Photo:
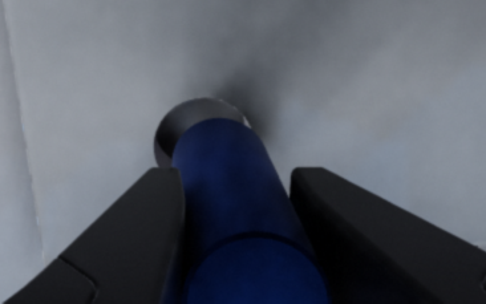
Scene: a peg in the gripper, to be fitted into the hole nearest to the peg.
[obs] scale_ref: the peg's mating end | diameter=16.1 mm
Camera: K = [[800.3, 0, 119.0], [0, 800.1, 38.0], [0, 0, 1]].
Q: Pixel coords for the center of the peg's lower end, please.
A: x=219, y=162

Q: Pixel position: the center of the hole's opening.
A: x=203, y=146

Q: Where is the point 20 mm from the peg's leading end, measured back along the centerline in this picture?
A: x=231, y=205

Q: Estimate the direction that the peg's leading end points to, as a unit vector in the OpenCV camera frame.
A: [0.04, -0.15, 0.99]

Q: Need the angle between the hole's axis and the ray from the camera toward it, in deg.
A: 17.8

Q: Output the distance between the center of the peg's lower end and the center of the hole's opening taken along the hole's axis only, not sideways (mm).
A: 5.7

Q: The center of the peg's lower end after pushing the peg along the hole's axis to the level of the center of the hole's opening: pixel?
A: x=216, y=151

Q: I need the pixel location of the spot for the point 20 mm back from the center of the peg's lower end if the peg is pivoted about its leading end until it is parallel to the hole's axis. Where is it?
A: x=232, y=207

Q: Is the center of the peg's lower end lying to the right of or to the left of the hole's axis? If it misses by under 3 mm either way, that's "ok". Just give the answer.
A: ok

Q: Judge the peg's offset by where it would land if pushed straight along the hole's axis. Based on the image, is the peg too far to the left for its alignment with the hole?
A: No

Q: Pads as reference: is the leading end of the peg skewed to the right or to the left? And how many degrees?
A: 0.7° right

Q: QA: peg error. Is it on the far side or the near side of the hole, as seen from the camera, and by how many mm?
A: Far side, 1.6 mm

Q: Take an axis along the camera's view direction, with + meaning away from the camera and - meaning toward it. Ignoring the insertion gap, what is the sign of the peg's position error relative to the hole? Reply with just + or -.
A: +

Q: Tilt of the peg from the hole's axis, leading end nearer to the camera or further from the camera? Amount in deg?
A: 1.2° further
